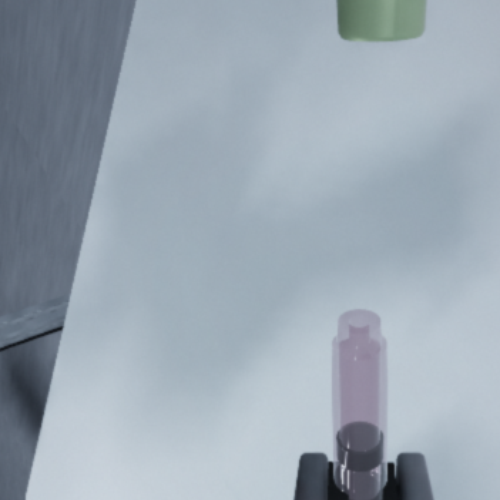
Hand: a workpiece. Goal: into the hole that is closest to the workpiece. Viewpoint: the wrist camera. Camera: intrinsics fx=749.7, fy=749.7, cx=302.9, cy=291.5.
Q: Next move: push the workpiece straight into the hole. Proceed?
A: Not yet. Swing the workpiece's tail end 6 degrees toward the viewer, pivoting on its leading end. Shift the workpiece 3 mm to the right and 7 mm toward the viewer. Then guide it straight in.
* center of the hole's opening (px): (381, 36)
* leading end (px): (359, 321)
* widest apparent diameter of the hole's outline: 74 px
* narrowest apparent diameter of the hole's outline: 10 px
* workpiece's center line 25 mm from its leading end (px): (360, 464)
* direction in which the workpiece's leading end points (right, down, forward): [-0.05, -0.84, -0.53]
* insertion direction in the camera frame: [-0.04, -0.90, -0.43]
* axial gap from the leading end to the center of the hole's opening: 35 mm
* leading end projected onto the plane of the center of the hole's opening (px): (355, 28)
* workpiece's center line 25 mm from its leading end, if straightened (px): (361, 478)
